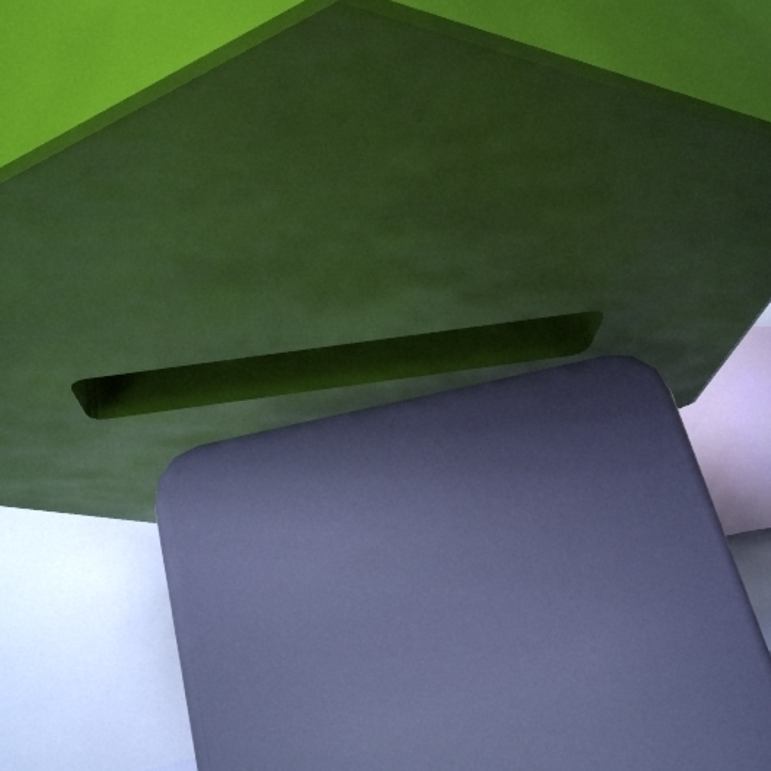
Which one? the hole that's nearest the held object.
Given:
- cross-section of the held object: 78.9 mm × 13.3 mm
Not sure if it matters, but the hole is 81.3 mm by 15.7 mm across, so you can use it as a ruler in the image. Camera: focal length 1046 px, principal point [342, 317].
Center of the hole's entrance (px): [341, 366]
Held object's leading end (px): [403, 408]
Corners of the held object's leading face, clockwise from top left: [167, 447], [634, 344], [614, 373], [180, 470]
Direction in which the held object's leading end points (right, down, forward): [-0.23, -0.90, 0.38]
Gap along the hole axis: 7.4 mm
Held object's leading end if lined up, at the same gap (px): [348, 410]
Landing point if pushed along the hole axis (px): [395, 365]
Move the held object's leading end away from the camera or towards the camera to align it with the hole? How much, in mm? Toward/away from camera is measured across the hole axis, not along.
2.9 mm towards
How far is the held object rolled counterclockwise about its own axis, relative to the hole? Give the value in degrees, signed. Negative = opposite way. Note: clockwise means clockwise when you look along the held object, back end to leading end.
0.6
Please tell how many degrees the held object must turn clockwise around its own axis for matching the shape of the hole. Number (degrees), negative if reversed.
0.6
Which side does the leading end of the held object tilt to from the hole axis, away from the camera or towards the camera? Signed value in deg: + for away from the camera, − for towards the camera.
-4.6
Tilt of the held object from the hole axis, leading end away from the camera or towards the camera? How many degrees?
4.6 deg towards
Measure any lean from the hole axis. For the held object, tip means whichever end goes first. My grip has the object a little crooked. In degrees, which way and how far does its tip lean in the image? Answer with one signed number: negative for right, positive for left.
4.3°
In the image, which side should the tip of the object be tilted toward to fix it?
Right
